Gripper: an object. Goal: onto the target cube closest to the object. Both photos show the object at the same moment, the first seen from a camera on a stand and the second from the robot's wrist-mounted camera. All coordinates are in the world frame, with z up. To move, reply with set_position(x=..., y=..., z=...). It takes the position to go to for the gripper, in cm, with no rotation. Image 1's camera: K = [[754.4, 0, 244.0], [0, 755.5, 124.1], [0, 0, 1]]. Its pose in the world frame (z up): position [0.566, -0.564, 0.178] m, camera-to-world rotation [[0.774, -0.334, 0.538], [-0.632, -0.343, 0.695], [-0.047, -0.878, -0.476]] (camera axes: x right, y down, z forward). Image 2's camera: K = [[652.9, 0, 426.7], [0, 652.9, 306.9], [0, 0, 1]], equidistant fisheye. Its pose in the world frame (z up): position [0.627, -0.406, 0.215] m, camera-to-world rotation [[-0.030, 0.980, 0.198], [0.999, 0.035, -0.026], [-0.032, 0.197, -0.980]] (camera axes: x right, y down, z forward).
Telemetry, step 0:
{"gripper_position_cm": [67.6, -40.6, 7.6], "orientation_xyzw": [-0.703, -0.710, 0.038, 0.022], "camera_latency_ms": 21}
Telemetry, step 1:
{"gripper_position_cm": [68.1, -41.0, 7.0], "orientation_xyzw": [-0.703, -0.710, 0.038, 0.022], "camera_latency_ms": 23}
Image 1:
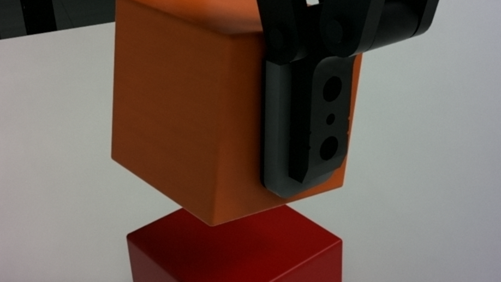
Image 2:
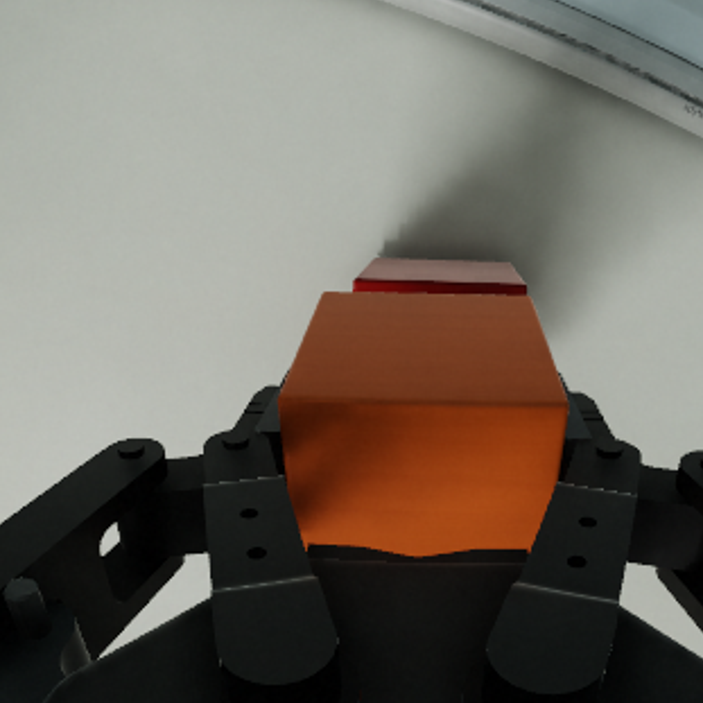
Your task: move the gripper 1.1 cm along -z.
set_position(x=68.1, y=-41.0, z=5.9)

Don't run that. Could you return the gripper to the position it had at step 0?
set_position(x=67.6, y=-40.6, z=7.6)
